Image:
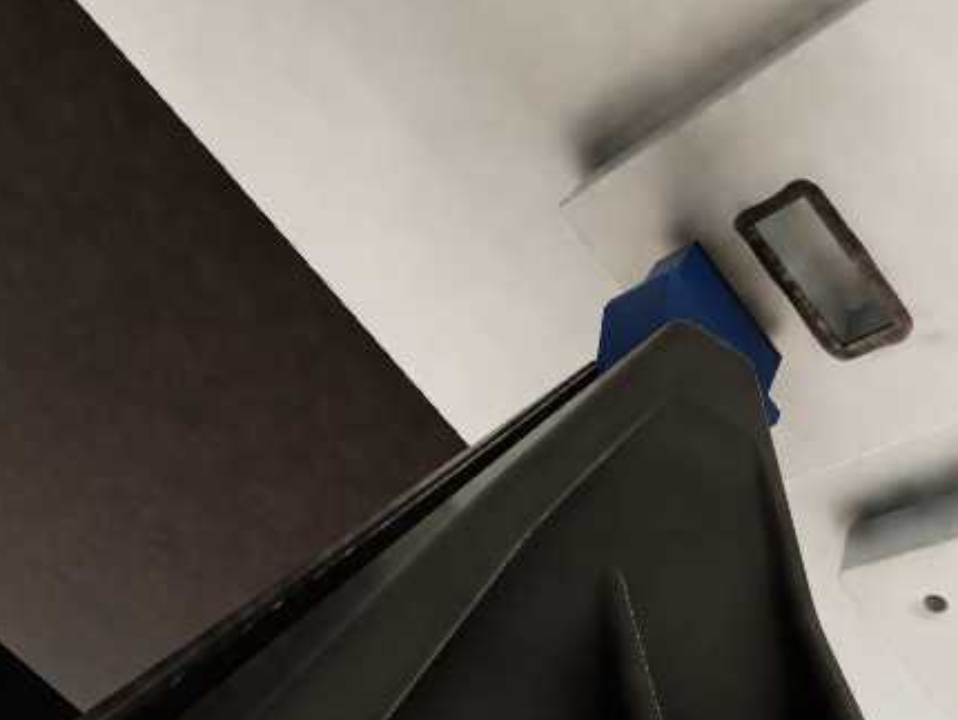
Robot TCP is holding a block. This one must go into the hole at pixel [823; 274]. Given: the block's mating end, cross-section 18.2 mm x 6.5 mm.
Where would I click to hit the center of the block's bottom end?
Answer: (719, 309)
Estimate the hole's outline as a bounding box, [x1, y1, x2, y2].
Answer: [751, 195, 896, 348]
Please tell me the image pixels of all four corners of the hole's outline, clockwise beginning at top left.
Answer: (751, 225), (804, 195), (896, 323), (841, 348)
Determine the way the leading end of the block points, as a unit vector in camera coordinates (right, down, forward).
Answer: [0.32, -0.45, 0.83]
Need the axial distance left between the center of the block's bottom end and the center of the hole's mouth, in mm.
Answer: 2.5 mm
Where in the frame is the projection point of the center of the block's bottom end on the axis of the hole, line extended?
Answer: (820, 285)
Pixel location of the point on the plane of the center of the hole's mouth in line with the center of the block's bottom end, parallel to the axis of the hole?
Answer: (724, 299)
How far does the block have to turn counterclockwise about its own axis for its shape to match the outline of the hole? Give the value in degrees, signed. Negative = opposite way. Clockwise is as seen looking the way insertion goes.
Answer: +1
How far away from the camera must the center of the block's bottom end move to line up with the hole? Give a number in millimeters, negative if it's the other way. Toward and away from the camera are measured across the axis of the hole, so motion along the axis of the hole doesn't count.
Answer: -8.6
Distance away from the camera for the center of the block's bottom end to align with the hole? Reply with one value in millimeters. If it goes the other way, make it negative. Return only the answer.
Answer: -8.6
